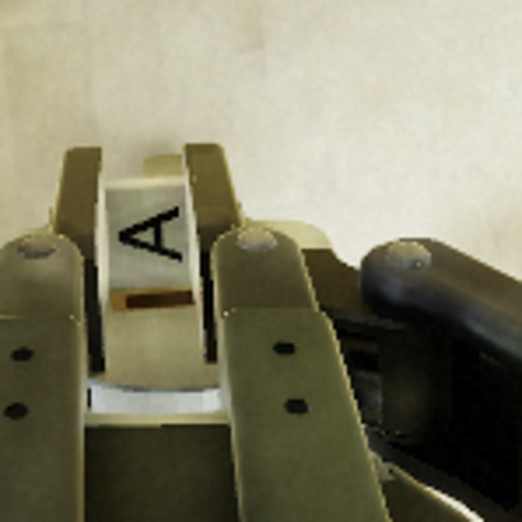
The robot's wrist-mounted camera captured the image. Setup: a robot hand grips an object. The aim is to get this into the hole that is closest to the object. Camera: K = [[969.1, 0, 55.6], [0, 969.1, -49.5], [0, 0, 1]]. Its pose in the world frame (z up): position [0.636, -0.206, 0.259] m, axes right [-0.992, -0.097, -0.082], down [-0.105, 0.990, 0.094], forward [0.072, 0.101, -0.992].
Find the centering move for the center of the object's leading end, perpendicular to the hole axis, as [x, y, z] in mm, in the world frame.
[-5.1, -1.1, -0.3]

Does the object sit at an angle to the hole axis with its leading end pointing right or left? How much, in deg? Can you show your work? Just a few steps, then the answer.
Leading end at [149, 283]
10 mm back along its center line: [146, 230]
If it were straight, that would be at [143, 230]
The difference has a component of 3.0 px right
At about 5.53 px/mm, that's 3.0 / 5.53 = 0.5 mm
Its tail end leans asin(0.5 / 10) = 3° that way, so its leading end points left
Answer: 3° left

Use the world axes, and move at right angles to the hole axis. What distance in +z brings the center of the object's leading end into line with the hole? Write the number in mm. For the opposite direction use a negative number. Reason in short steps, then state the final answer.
Move right ≈ 5.3 mm, along [-0.98, -0.21, -0.02]
Move away from the camera ≈ 0.2 mm, along [0.02, 0.00, -1.00]
z: 5.3 × -0.02 + 0.2 × -1.0 = -0.3 mm
Answer: -0.3

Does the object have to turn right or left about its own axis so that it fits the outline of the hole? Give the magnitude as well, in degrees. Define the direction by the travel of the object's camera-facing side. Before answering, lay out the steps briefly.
Across its leading end, its midline runs from [97, 284] to [202, 281]
Matched to the hole, that would run from [97, 284] to [202, 282]
So it's rolled about 1° right
Answer: 1° left

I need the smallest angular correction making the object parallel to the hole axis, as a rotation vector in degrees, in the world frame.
[1, 0, 3]

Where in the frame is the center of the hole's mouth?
[180, 298]

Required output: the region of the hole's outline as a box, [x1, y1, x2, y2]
[125, 287, 237, 309]

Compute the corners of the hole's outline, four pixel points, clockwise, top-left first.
[125, 295], [234, 287], [237, 301], [125, 309]

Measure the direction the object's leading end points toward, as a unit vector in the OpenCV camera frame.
[0.06, 0.99, 0.10]

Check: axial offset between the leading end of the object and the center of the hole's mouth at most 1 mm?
No

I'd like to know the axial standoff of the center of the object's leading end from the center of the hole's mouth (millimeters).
3.4

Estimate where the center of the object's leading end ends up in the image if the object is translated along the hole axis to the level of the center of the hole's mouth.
[151, 301]
